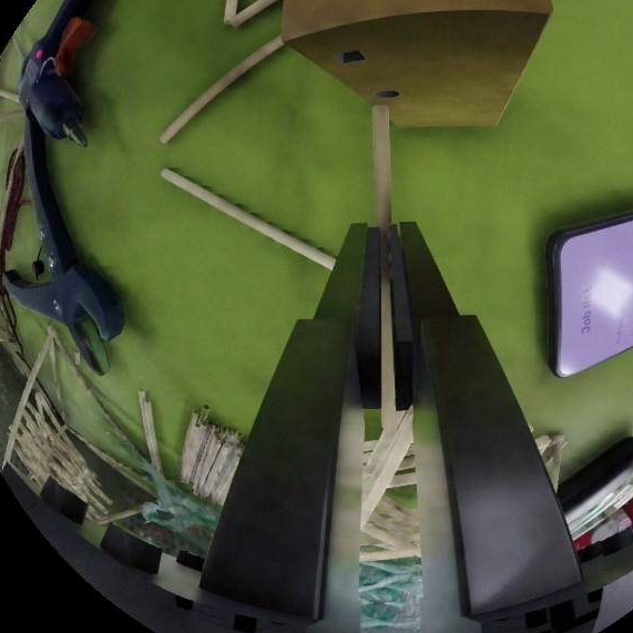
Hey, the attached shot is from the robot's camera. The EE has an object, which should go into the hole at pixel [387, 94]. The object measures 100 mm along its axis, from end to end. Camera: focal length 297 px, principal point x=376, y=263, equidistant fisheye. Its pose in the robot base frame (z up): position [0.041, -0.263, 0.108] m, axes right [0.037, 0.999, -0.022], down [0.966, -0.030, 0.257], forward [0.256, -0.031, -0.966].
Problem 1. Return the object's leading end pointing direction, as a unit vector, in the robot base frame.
[-1.00, 0.01, -0.02]

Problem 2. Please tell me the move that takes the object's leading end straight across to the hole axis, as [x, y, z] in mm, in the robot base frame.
[0.0, 1.7, 9.5]

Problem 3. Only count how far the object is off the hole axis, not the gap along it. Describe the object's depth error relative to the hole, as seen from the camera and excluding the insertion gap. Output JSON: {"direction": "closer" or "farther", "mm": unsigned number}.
{"direction": "farther", "mm": 9.5}

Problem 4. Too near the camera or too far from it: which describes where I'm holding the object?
Too far from it.
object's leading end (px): x=380, y=106
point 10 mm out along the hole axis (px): x=388, y=136
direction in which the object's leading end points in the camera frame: [-0.03, -0.97, -0.23]
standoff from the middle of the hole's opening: 0.2 mm
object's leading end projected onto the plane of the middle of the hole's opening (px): x=380, y=105
